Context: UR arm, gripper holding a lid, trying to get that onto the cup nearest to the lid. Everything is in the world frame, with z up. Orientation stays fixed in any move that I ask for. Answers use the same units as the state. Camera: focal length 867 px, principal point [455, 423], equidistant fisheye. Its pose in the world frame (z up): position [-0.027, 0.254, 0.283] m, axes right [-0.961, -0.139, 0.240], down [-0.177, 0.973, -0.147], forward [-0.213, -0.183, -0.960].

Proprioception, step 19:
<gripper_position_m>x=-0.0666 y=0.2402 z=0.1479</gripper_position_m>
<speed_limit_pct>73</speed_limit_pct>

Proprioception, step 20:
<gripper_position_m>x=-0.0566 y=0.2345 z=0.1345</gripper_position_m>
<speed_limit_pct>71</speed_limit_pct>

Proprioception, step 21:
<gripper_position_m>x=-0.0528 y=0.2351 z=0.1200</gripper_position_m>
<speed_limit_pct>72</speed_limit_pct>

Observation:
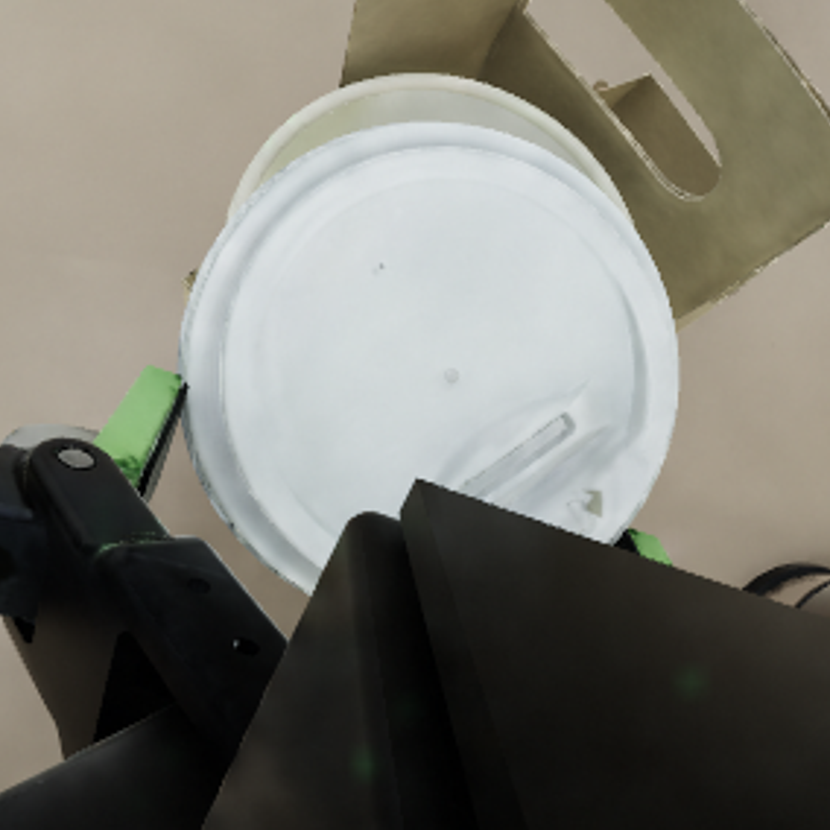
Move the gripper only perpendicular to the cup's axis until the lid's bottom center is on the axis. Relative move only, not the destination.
x=-0.0008 y=-0.0250 z=0.0000

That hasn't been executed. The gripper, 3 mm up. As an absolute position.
x=-0.0528 y=0.2351 z=0.1230
